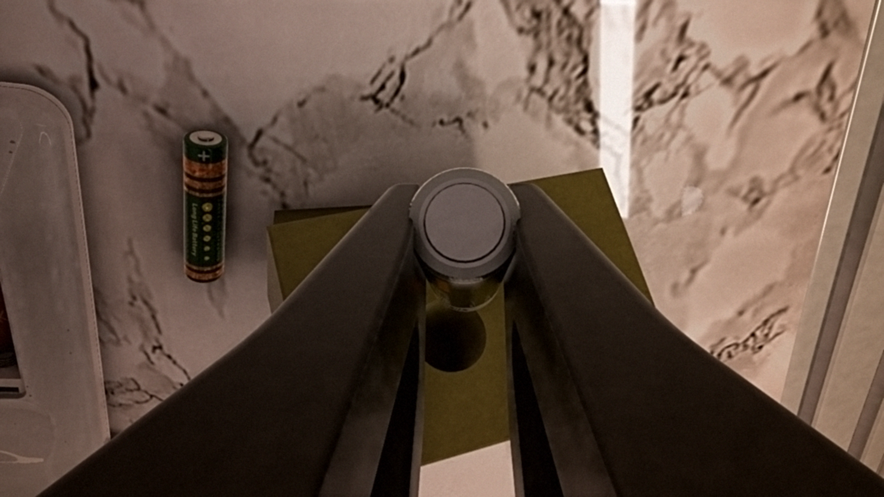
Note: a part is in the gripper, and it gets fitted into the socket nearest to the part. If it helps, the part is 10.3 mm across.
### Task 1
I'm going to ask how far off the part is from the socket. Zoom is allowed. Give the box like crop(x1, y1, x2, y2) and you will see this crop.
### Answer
crop(340, 70, 700, 430)
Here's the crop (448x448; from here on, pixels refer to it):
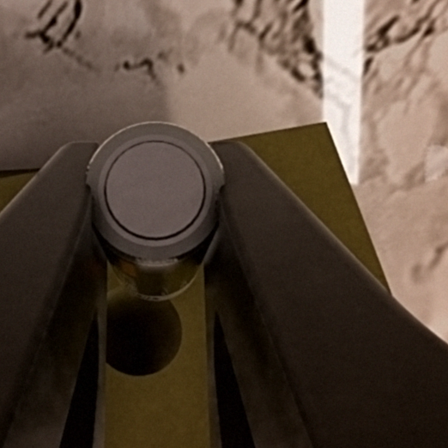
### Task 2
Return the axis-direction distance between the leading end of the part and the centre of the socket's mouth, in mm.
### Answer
22.6 mm
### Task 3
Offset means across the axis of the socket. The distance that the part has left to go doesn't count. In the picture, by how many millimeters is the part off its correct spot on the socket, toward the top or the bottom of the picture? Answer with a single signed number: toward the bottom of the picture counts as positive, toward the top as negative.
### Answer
-3.0 mm
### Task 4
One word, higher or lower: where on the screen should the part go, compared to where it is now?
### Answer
lower
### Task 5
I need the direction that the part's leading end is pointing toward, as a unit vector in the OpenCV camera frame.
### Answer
[0.03, 0.16, 0.99]
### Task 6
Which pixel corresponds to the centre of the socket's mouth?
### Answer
(137, 329)
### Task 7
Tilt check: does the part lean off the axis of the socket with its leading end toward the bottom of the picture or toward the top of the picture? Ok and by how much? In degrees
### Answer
Up, 12 deg
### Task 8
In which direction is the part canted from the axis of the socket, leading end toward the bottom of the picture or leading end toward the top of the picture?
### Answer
Up
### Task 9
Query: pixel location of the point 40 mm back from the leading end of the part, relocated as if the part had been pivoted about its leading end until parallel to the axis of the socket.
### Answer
(288, 96)
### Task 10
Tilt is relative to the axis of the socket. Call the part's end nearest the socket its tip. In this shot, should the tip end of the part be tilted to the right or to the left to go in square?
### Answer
It should be tilted to the left.
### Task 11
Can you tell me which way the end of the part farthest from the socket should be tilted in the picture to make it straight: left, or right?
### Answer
Right
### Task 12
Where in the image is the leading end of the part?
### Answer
(155, 258)
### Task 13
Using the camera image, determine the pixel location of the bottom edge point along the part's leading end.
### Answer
(156, 301)
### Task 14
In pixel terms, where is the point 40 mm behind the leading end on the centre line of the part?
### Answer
(154, 195)
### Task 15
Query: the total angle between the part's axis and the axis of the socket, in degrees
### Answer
19 deg
